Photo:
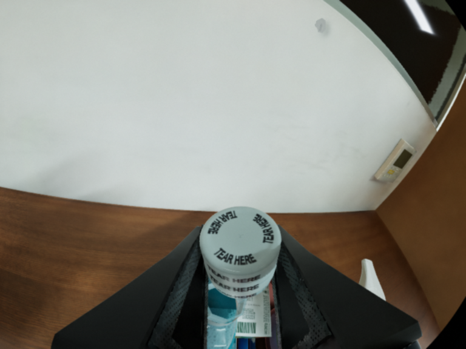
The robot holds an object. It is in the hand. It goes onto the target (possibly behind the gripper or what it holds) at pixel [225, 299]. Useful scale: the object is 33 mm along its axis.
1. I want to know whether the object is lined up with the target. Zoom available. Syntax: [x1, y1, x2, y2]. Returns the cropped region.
[180, 199, 330, 349]
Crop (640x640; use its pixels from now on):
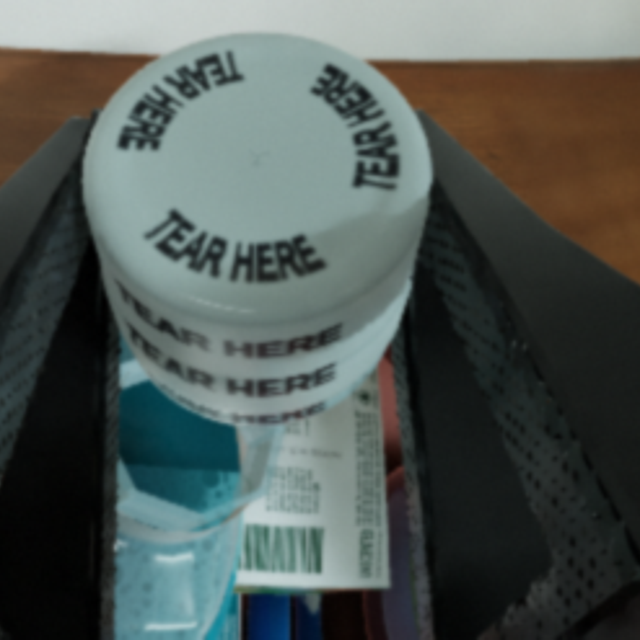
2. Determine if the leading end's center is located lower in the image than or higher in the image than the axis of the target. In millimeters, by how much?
10.3 mm higher
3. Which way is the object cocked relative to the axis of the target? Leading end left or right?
right
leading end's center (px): x=258, y=302
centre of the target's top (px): x=194, y=431
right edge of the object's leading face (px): x=393, y=296
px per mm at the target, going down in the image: 6.8
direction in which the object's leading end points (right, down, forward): [0.04, 0.77, 0.63]
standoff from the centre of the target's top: 22.7 mm
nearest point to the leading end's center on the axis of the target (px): x=258, y=382
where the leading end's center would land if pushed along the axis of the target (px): x=197, y=363
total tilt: 21.9 degrees
